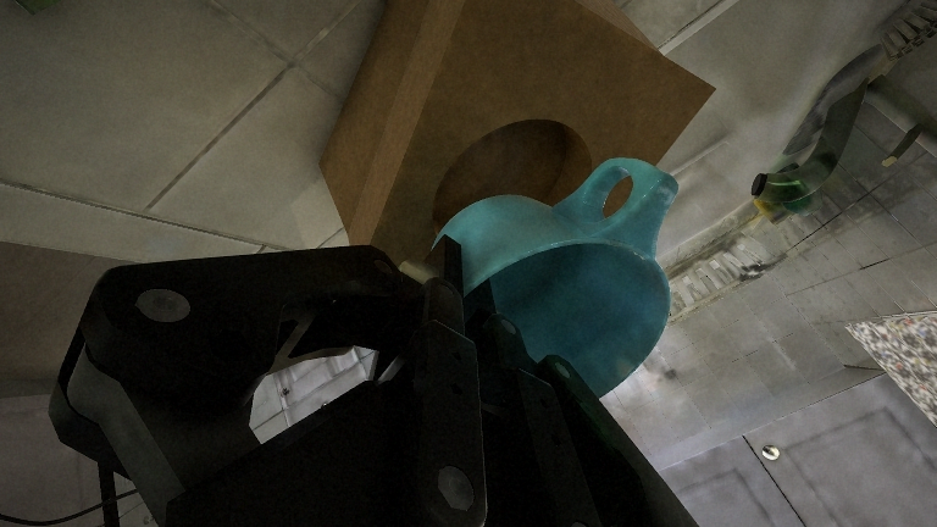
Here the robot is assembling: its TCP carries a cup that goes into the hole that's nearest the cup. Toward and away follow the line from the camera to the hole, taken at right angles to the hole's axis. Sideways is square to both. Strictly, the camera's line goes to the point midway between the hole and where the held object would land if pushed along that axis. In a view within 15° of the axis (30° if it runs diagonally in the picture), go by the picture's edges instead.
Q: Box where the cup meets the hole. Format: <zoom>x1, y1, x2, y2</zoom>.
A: <zoom>330, 40, 800, 510</zoom>
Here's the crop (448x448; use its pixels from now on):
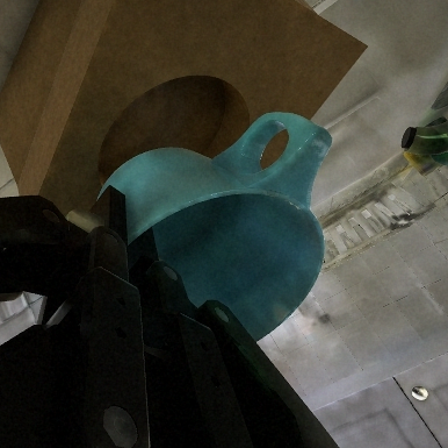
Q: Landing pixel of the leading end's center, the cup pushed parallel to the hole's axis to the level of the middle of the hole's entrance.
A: (152, 193)
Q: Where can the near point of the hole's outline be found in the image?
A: (143, 92)
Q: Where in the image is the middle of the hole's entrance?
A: (176, 153)
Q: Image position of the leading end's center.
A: (158, 204)
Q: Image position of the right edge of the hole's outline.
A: (248, 108)
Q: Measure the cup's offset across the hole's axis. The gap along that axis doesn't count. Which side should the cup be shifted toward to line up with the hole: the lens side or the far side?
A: the lens side
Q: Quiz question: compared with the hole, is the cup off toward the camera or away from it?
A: Away from it
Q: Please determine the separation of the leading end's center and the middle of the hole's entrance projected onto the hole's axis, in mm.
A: 9.2
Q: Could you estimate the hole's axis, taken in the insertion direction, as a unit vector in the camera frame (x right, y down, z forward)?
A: [-0.32, -0.68, 0.66]
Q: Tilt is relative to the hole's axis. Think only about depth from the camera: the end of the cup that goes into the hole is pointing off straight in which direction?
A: Away from the camera
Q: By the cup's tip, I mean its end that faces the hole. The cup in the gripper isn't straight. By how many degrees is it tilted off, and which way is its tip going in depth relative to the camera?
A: 9.1°, tip away from the camera
